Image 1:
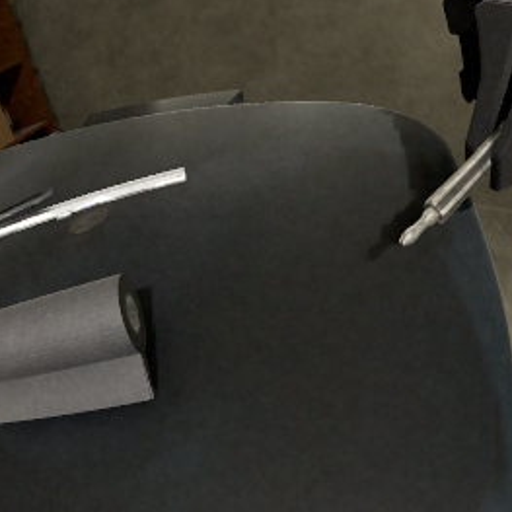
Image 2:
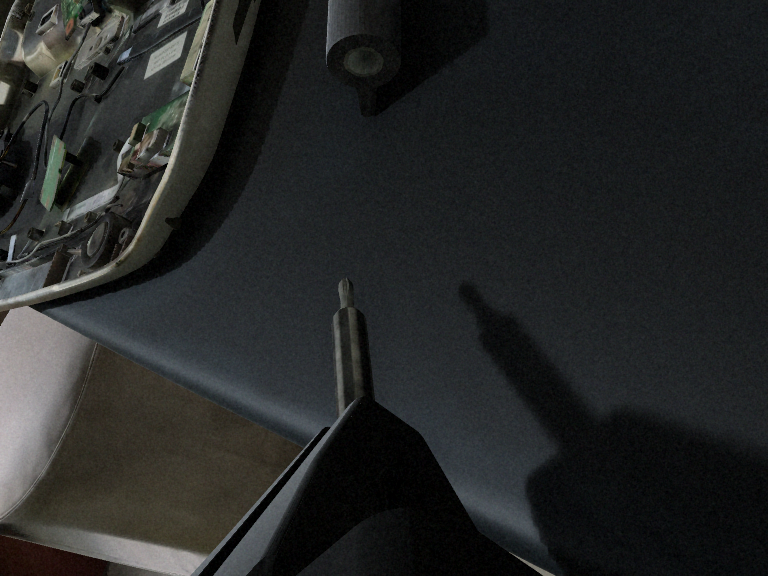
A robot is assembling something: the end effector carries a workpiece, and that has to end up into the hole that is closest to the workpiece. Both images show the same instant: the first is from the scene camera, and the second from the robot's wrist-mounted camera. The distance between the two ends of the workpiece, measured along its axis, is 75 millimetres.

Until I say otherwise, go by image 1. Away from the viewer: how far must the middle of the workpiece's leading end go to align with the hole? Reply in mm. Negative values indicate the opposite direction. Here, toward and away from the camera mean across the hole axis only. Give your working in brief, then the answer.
Image 1: leading end at [401, 244], hole at [133, 313]
Image 2: leading end at [345, 280], hole at [363, 62]
Let g be the gap along the axis, d the offset away from image 1's camera, and s the offset downward in image 1
s ≈ -0.3 mm
In image 1 it looks 62.0 mm out along the axis: 0.97 g + 0.26 d = 62.0
In image 2 it looks -3.1 mm across the axis (right is positive): 1.0 d + 0.1 s = -3.1
Solving: g = 64.7 mm, d = -3.1 mm
So: 3.1

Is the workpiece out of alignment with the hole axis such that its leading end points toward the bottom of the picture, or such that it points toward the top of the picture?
down

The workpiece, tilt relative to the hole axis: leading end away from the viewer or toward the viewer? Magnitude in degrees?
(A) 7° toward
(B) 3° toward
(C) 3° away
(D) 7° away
A
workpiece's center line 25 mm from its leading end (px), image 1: [452, 193]
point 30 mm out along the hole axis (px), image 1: [260, 281]
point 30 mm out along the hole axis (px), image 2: [361, 154]
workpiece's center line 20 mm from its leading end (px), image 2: [350, 336]
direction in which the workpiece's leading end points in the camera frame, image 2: [-0.08, -0.57, 0.82]
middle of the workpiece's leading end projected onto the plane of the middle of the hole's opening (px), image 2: [351, 61]
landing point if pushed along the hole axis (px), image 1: [129, 312]
